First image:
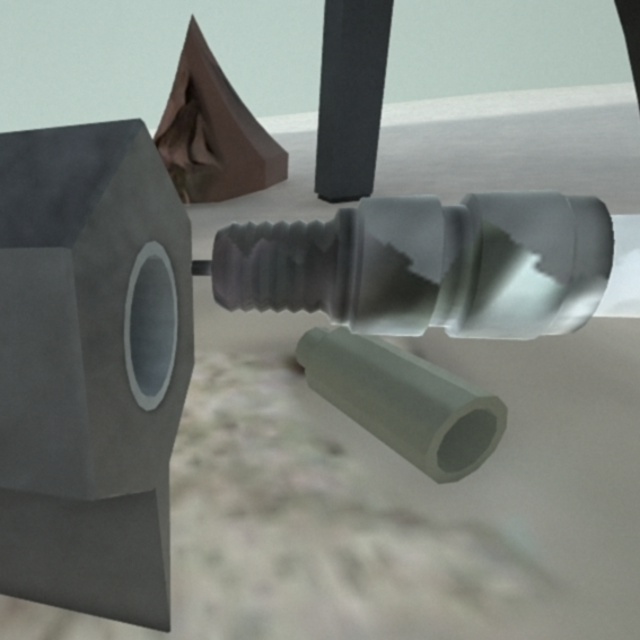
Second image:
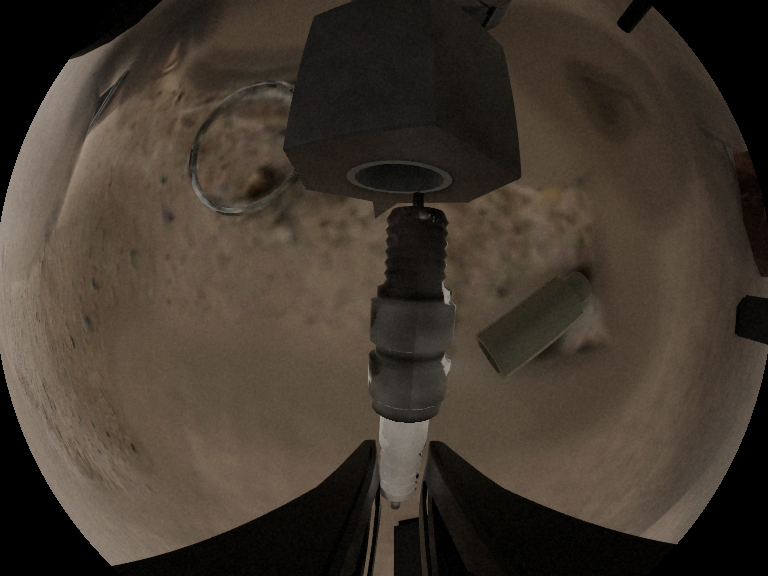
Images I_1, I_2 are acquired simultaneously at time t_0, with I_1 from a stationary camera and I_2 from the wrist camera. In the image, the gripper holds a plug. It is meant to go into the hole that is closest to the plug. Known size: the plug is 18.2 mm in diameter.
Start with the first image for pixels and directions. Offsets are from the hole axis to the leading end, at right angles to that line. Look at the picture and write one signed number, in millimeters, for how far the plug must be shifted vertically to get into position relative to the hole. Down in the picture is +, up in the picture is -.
+9.1 mm
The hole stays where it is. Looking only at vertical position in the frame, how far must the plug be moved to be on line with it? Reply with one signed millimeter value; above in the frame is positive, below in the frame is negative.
-9.1 mm
